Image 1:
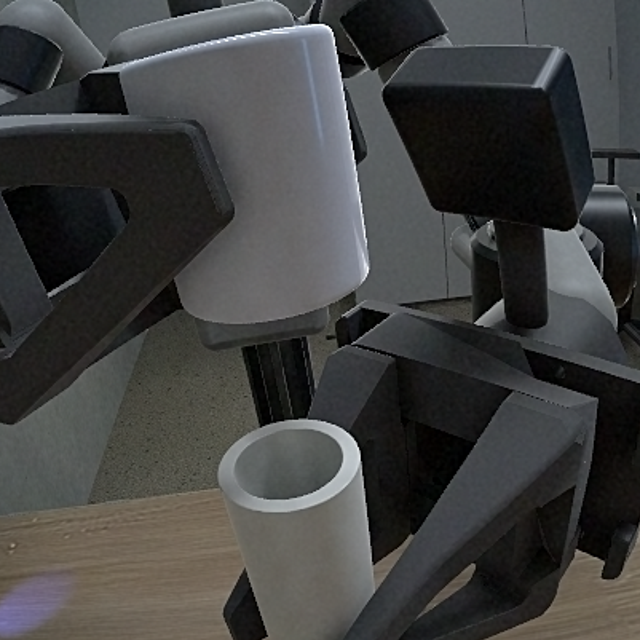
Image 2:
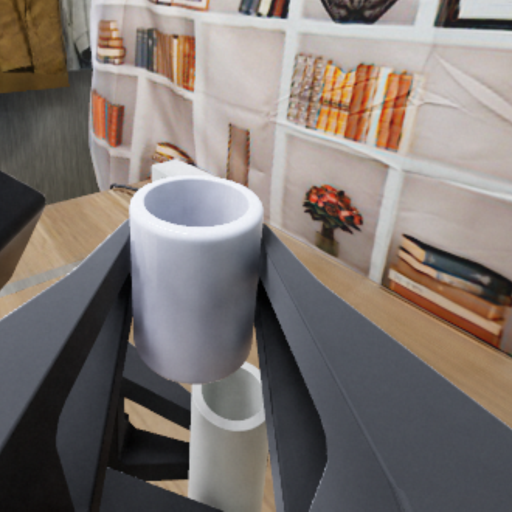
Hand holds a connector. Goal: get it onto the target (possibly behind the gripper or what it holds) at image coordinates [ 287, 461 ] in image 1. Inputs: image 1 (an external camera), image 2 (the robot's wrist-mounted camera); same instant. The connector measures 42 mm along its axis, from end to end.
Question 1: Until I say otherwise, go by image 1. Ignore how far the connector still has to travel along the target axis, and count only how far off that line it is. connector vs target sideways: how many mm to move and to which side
4 mm, left

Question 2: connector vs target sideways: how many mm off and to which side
4 mm, right

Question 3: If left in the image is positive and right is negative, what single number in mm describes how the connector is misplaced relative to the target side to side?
-4 mm

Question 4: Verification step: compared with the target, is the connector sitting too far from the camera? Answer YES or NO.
YES

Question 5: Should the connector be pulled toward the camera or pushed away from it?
pulled
